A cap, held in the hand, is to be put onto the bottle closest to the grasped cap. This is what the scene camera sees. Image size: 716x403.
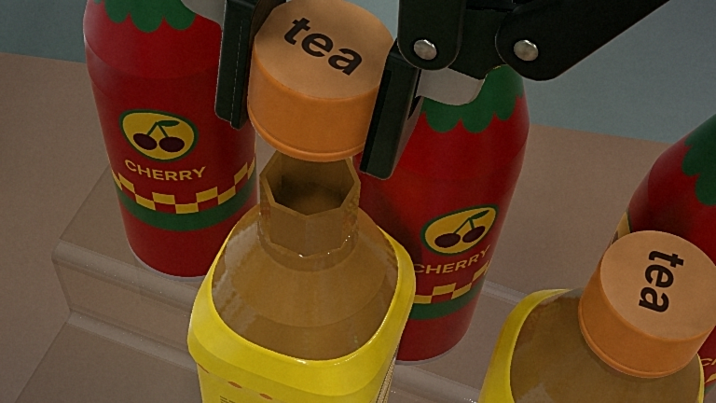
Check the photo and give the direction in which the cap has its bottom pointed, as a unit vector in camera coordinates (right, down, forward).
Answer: [-0.14, 0.59, 0.79]

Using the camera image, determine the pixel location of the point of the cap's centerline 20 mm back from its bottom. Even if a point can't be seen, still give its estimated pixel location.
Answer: (325, 47)

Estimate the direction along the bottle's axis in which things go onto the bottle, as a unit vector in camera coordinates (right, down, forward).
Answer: [-0.06, 0.58, 0.81]

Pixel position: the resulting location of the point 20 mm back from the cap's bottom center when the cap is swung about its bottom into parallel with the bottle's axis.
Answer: (318, 48)

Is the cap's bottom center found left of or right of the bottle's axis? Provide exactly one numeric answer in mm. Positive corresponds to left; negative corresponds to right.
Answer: -0.6

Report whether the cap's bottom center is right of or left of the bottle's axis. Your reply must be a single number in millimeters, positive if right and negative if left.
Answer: 0.6

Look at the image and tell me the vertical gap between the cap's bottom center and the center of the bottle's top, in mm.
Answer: 30.5 mm

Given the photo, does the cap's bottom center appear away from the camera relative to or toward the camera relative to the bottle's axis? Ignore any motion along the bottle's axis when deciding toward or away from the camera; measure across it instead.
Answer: Toward

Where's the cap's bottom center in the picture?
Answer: (315, 111)

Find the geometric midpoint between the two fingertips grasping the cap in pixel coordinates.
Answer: (315, 122)

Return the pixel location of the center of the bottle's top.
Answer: (310, 178)

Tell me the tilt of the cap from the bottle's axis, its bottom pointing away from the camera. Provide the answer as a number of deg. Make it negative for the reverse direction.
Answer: -1

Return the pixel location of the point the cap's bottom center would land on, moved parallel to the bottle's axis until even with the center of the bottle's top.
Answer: (312, 190)
